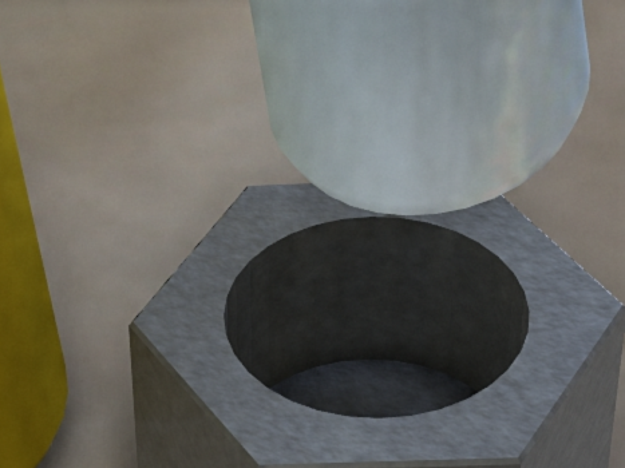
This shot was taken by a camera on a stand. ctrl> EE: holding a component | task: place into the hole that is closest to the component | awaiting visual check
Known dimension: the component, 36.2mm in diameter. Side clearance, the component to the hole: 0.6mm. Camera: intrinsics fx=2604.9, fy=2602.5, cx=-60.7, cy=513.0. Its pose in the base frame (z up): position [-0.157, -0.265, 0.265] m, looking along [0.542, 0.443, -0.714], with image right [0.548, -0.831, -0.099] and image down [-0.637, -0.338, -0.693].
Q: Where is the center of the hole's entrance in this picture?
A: (375, 313)
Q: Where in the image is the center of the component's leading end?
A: (430, 110)
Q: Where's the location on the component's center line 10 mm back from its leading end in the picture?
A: (420, 45)
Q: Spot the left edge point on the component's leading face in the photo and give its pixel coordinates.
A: (280, 123)
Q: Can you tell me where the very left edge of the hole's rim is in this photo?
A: (223, 310)
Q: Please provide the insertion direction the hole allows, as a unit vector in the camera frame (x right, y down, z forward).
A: [0.10, 0.69, 0.71]
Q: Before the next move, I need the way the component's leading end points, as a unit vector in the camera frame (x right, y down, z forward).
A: [0.25, 0.61, 0.75]
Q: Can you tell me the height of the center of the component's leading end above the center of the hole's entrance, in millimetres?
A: 32.3
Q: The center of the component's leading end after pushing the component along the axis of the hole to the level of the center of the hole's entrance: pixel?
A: (420, 319)
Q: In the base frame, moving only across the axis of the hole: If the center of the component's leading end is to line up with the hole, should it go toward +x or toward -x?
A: -x
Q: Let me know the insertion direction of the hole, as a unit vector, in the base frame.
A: [0.00, 0.00, -1.00]
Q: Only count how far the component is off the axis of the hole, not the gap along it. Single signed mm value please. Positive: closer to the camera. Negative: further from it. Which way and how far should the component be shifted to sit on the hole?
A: -0.9
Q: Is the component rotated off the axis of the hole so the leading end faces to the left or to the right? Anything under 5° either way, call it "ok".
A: right
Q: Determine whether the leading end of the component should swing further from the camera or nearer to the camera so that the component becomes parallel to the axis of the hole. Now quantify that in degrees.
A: 6° nearer
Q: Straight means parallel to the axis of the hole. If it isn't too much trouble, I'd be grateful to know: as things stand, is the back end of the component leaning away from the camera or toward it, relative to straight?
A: Toward
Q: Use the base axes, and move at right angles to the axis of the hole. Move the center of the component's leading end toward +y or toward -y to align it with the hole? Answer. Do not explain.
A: +y
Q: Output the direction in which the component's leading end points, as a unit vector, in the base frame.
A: [0.16, -0.08, -0.98]
